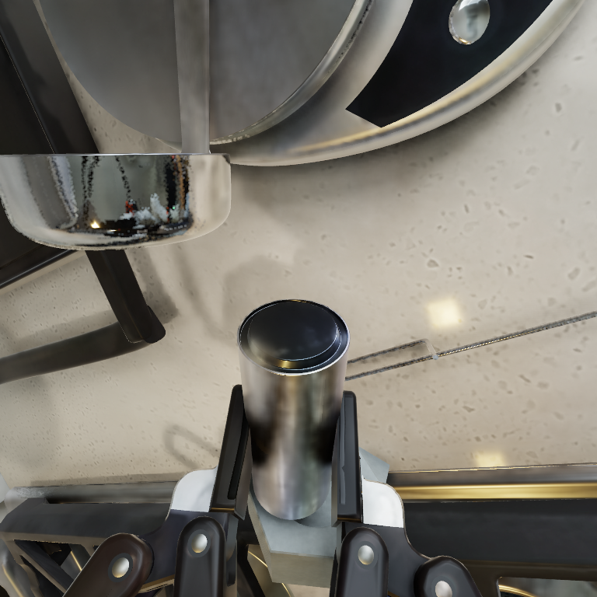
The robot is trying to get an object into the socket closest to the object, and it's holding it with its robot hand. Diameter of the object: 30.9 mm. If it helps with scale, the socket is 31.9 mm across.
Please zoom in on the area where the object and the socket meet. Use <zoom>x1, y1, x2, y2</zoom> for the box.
<zoom>100, 227, 470, 597</zoom>
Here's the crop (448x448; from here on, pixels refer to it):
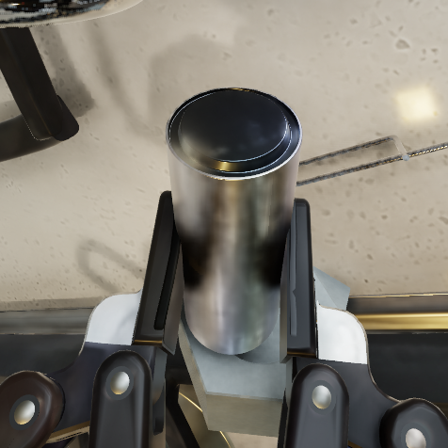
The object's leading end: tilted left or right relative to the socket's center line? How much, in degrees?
Left, 0.1°
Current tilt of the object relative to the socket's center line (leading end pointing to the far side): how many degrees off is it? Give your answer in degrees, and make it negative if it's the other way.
+0.7
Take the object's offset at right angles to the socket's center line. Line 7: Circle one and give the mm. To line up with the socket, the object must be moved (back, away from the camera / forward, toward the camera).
Back, away from the camera, 1 mm
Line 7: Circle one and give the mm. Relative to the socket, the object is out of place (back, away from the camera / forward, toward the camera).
Forward, toward the camera, 1 mm
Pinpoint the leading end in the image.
[231, 304]
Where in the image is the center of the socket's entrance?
[259, 312]
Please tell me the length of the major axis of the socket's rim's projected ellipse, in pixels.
96 px
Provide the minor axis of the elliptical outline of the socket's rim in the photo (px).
92 px
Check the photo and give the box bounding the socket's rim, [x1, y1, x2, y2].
[212, 269, 306, 363]
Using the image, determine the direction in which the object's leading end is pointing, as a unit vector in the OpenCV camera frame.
[-0.02, 0.80, 0.60]
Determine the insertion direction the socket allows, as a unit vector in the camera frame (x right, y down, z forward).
[-0.02, 0.81, 0.59]
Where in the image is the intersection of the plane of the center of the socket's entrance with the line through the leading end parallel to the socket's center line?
[231, 312]
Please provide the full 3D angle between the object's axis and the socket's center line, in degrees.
0.7°
